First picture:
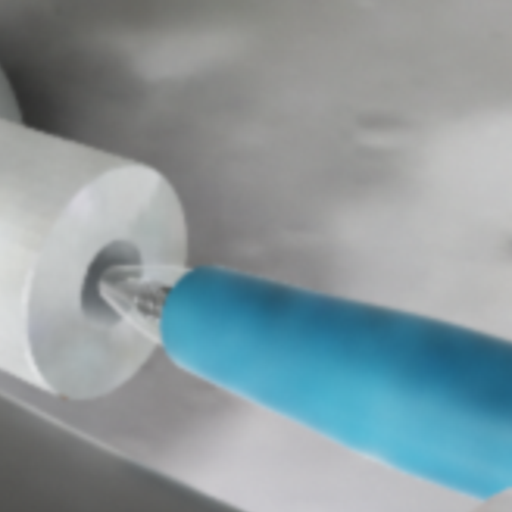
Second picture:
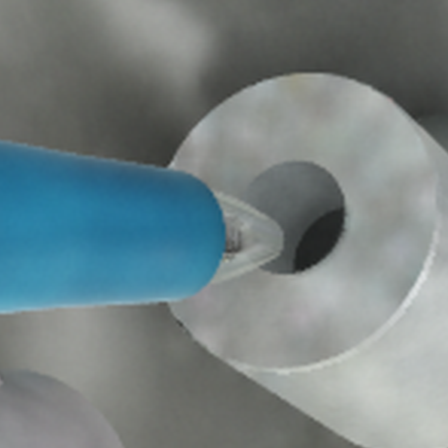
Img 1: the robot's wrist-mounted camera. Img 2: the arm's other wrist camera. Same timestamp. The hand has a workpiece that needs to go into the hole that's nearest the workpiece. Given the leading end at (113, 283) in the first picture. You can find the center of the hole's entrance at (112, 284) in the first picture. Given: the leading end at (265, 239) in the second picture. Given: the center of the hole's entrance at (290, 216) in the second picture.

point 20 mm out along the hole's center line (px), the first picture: (274, 346)
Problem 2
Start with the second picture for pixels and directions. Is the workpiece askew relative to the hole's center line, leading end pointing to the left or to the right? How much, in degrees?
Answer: 8.3° right
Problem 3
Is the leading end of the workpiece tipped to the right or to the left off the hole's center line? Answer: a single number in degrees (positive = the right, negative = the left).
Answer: 8.3
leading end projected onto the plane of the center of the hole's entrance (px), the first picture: (97, 277)
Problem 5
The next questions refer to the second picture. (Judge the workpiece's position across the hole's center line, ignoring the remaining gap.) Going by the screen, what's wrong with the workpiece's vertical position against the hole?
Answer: It's low
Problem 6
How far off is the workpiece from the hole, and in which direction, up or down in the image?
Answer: 2.3 mm down
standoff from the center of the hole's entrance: 2.0 mm
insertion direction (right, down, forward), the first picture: [-0.89, -0.22, 0.40]
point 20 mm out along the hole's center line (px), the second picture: (187, 134)
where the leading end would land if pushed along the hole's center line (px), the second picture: (275, 247)
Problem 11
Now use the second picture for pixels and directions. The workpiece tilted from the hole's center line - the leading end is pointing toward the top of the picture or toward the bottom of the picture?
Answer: up
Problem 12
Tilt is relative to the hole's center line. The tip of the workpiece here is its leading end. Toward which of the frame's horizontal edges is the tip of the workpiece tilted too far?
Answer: Toward the top edge
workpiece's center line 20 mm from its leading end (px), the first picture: (243, 332)
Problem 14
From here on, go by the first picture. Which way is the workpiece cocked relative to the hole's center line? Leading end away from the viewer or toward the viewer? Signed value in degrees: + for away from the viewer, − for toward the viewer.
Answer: 16.8
